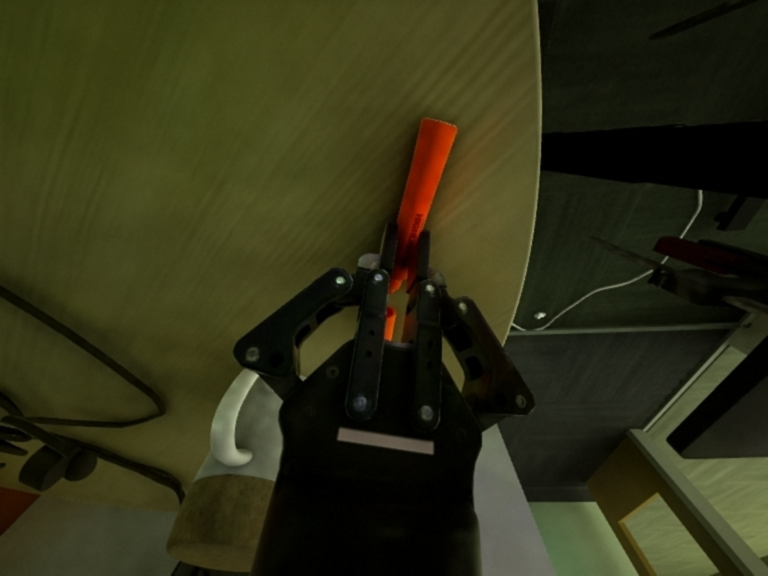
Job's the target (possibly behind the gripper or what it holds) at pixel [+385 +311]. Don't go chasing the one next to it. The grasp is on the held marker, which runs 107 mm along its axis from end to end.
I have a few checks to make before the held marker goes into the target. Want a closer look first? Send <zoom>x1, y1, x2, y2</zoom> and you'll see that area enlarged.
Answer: <zoom>350, 240, 450, 340</zoom>
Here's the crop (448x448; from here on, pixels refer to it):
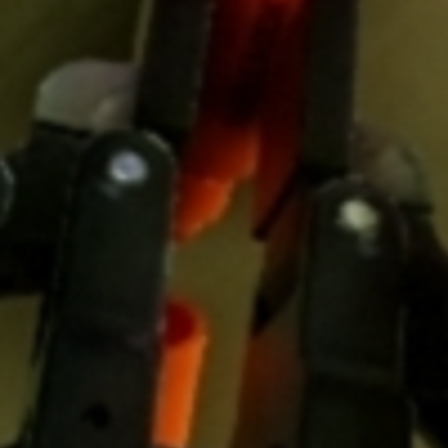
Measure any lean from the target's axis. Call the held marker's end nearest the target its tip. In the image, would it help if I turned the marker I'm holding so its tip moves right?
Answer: Yes
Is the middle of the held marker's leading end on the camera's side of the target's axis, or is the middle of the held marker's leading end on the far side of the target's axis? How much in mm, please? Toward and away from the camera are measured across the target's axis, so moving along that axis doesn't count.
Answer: 2 mm to the far side
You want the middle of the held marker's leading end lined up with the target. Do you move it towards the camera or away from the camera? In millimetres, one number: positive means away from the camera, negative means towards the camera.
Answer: -2
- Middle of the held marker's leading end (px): [173, 246]
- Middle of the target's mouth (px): [160, 321]
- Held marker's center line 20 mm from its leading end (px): [204, 143]
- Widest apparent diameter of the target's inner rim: 71 px
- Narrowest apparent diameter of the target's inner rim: 43 px
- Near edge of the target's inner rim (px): [156, 344]
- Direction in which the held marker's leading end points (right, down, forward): [-0.23, 0.81, 0.53]
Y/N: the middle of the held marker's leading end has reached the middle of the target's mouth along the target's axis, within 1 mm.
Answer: No
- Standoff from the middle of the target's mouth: 14 mm
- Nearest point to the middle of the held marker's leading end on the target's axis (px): [170, 251]
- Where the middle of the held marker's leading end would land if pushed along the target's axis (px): [163, 316]
